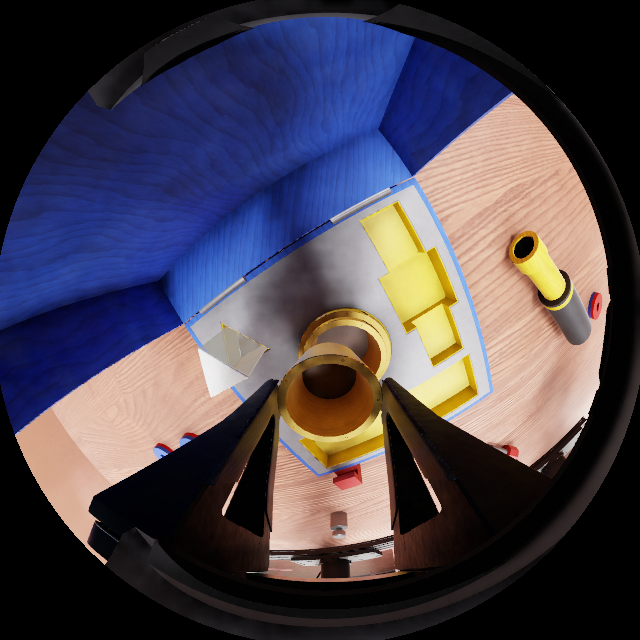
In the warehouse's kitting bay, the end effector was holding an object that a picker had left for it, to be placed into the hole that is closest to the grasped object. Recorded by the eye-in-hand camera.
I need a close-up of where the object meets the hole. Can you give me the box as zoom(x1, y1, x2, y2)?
zoom(220, 250, 420, 450)
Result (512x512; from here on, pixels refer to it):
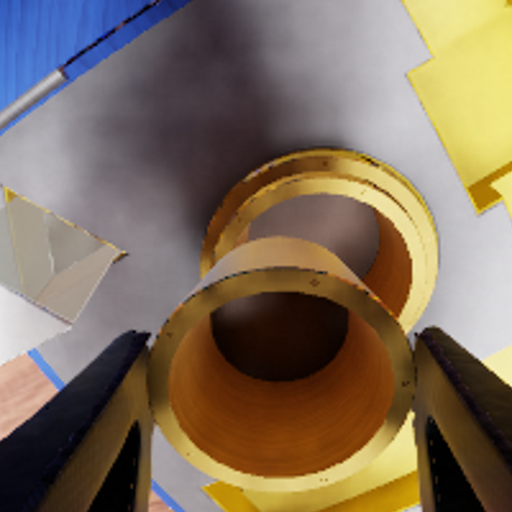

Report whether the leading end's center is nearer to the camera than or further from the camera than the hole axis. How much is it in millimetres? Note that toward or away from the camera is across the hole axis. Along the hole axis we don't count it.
nearer, 1.0 mm

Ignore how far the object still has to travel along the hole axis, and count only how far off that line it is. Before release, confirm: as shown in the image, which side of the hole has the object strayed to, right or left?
Left

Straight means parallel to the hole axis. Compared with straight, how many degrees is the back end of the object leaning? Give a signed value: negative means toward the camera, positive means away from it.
-5°

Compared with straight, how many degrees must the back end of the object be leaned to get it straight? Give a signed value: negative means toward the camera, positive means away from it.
+5°

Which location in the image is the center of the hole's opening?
(320, 282)

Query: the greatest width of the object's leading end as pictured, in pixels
166 px

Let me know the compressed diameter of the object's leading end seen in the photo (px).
149 px

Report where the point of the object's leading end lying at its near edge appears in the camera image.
(272, 235)

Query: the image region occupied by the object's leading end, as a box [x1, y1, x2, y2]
[196, 235, 362, 385]

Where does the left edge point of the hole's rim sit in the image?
(226, 289)

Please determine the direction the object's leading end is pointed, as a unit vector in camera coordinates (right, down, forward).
[0.03, -0.20, 0.98]

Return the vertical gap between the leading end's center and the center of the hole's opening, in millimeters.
15.1 mm

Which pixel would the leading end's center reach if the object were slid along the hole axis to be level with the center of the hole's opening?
(279, 281)

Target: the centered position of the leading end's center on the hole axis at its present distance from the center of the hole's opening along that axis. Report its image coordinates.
(324, 315)

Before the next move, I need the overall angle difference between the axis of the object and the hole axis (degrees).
5 degrees
